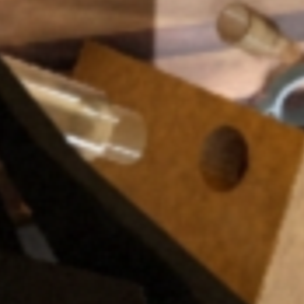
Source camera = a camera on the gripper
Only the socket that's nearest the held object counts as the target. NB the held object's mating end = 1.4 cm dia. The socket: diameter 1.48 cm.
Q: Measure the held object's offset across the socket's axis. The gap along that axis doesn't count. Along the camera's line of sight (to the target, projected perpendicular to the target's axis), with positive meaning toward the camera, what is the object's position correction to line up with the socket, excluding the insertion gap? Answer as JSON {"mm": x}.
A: {"mm": -1.7}
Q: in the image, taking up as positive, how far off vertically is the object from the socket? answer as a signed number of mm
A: -3.2 mm
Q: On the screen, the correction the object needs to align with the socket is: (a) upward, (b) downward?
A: (a) upward
